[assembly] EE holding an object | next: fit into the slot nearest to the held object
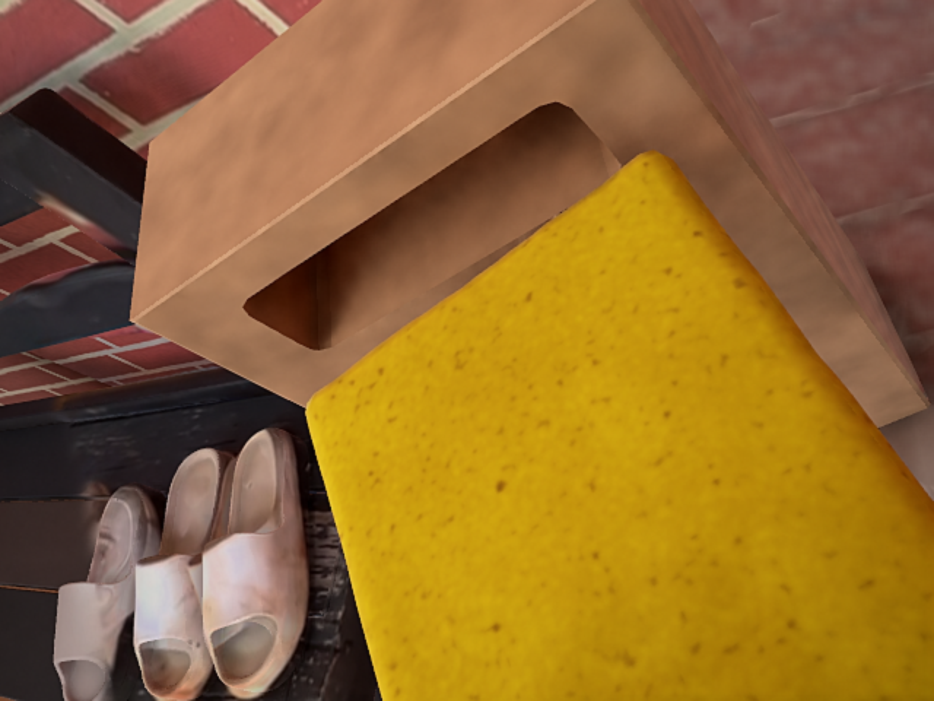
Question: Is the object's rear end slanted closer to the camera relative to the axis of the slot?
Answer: yes

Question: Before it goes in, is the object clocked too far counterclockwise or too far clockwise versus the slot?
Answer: clockwise

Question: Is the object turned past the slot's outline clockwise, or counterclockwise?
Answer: clockwise

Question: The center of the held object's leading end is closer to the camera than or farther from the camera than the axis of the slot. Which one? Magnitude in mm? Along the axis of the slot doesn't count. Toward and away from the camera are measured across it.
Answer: closer, 2.7 mm

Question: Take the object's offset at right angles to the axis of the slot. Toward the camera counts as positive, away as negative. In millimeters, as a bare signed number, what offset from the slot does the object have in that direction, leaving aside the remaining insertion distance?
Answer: 2.7

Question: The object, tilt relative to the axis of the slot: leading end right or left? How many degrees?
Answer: left, 12.2°

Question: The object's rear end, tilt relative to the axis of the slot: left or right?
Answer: right

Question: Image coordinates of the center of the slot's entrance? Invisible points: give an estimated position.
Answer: (421, 242)

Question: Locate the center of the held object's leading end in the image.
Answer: (494, 302)

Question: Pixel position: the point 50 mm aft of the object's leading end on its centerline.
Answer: (620, 559)

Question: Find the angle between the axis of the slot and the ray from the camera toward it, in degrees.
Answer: 48.2°

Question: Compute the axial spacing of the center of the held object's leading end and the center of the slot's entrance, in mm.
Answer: 17.8 mm

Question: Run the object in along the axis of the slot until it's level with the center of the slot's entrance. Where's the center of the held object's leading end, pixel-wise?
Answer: (481, 224)
